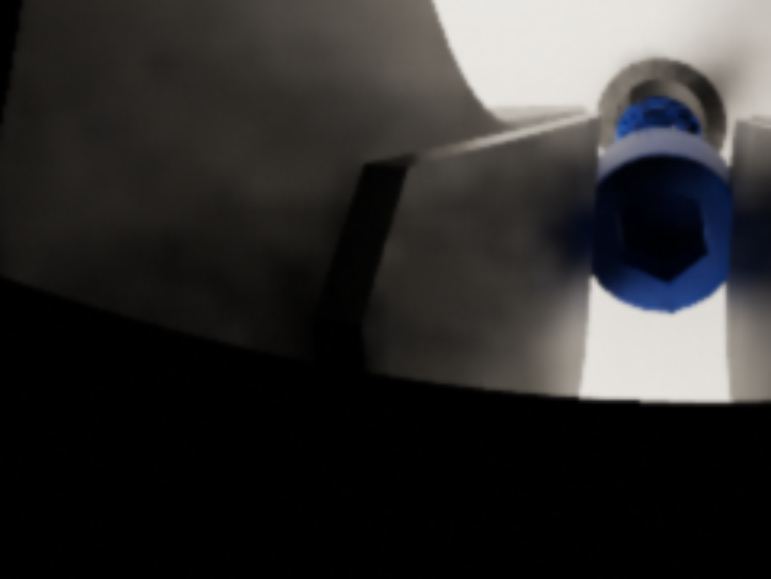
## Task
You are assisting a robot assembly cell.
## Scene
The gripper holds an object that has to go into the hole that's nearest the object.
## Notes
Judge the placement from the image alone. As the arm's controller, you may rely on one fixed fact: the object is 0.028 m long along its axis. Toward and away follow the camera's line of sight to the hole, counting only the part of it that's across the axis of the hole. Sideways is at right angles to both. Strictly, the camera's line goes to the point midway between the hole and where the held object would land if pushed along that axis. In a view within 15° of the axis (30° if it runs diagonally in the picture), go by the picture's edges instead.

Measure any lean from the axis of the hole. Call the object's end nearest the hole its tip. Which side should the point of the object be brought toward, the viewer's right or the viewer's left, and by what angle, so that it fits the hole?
The viewer's right, 7°
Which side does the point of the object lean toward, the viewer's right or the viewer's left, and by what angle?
The viewer's left, 7°
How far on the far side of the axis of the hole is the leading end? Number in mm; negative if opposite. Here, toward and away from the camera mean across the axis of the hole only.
0
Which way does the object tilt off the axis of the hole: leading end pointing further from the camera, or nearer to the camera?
further
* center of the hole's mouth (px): [660, 123]
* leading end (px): [658, 136]
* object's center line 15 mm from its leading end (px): [660, 183]
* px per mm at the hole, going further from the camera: 10.0
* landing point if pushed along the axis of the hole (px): [662, 128]
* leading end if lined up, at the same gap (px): [656, 131]
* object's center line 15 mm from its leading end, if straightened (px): [635, 184]
